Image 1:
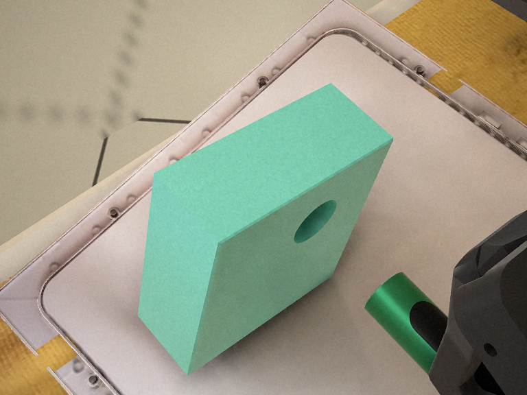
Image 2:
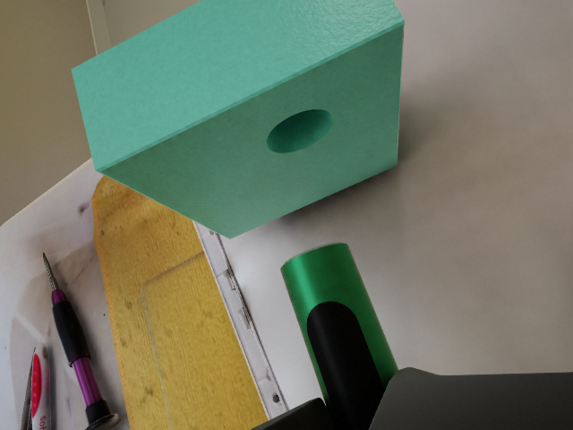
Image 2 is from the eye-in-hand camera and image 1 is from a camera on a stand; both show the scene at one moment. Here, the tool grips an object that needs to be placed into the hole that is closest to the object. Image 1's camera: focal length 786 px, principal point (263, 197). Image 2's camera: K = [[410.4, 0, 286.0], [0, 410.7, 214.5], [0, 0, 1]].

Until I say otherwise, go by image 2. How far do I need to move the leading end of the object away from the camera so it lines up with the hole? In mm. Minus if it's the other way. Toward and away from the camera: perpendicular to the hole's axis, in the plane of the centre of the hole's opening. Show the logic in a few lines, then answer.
Image 2: leading end at (313, 255), hole at (300, 132)
Image 1: leading end at (382, 289), hole at (315, 221)
Let g be the gap along the axis, d the offset away from image 2's camera, and s the offset to the right in image 2
s ≈ -8.6 mm
In image 2 it looks 25.5 mm out along the axis: 0.88 g + 0.47 d + 0.02 s = 25.5
In image 1 it looks 0.4 mm across the axis (down is positive): 0.63 d - 0.78 s = 0.4
Solving: g = 34.5 mm, d = -10.0 mm
=> +10.0
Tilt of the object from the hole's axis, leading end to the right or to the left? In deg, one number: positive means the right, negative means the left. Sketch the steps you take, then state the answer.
Leading end at (313, 255)
20 mm back along its center line: (346, 344)
If it were straight, that would be at (348, 343)
The difference has a component of 2.5 px to the left
At about 4.85 px/mm, that's 2.5 / 4.85 = 0.5 mm
Its rear end leans asin(0.5 / 20) = 1° that way, so its leading end points to the right
=> +1
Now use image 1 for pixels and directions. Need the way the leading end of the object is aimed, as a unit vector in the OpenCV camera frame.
[-0.63, -0.66, 0.40]
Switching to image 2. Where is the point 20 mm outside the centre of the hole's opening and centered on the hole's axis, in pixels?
(328, 197)
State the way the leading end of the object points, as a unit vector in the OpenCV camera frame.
[-0.32, -0.89, 0.32]
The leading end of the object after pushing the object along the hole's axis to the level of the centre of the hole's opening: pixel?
(262, 128)
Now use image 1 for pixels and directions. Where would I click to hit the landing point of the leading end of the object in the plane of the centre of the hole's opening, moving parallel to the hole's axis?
(305, 213)
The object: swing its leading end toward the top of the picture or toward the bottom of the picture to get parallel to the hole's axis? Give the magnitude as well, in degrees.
Down, 1°
